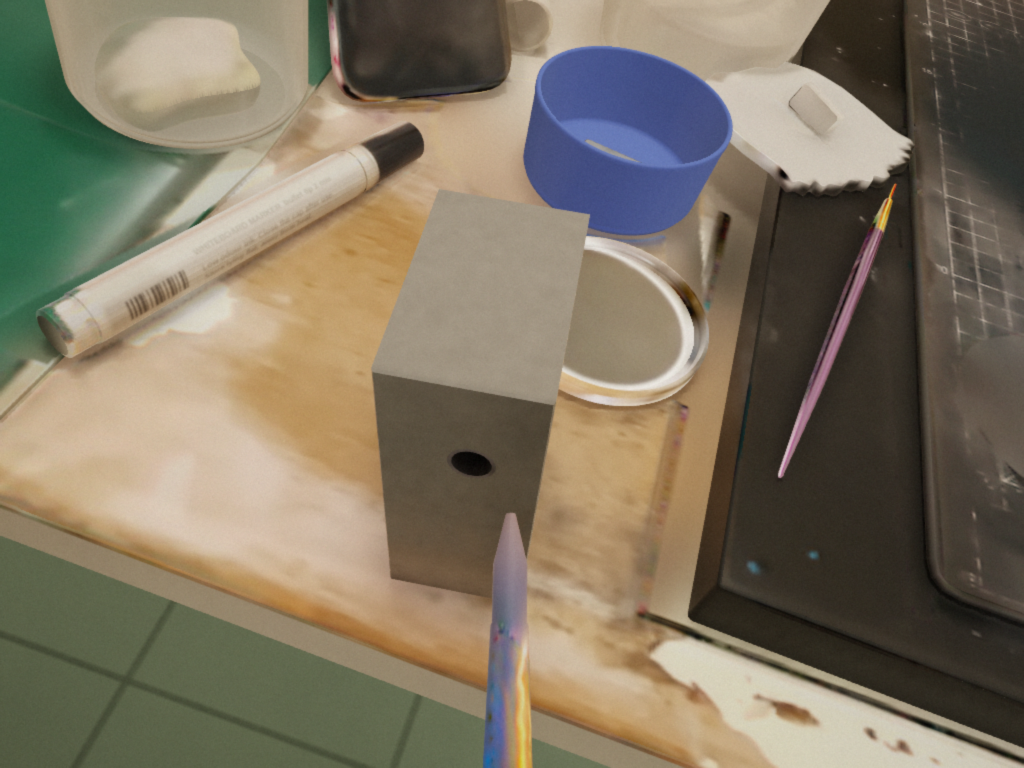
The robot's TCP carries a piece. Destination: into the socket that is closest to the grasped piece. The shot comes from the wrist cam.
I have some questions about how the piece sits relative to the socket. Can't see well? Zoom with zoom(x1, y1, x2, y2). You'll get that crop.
zoom(350, 370, 680, 700)
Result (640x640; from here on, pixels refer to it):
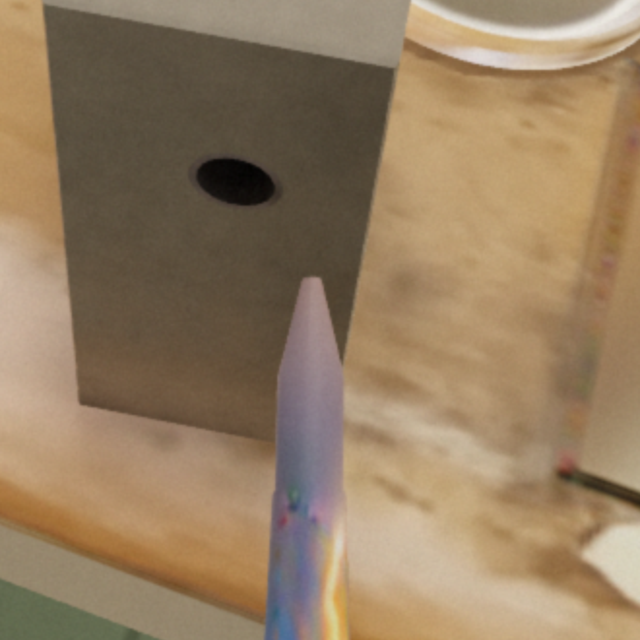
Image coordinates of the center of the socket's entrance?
(235, 182)
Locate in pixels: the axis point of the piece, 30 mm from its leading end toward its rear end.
(308, 584)
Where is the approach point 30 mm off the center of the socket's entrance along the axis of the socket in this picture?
(170, 441)
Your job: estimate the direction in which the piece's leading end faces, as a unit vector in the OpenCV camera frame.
[0.01, -0.90, 0.43]
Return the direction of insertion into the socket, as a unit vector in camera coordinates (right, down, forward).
[0.17, -0.75, 0.64]
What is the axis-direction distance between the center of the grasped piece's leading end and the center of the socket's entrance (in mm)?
8.6 mm
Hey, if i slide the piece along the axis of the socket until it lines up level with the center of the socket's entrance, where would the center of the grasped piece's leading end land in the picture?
(325, 210)
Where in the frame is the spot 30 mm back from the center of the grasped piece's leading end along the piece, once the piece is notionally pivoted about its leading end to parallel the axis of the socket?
(254, 558)
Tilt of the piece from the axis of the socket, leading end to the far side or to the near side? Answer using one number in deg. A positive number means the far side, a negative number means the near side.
-13
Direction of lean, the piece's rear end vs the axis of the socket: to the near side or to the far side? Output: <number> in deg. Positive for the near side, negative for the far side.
-13
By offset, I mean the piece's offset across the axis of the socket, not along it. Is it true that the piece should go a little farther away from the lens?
No
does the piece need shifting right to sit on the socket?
no
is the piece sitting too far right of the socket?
yes
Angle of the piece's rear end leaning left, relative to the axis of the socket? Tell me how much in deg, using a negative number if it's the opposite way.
-11
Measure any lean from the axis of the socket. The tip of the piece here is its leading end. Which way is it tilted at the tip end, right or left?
left
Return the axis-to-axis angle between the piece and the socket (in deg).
17 degrees
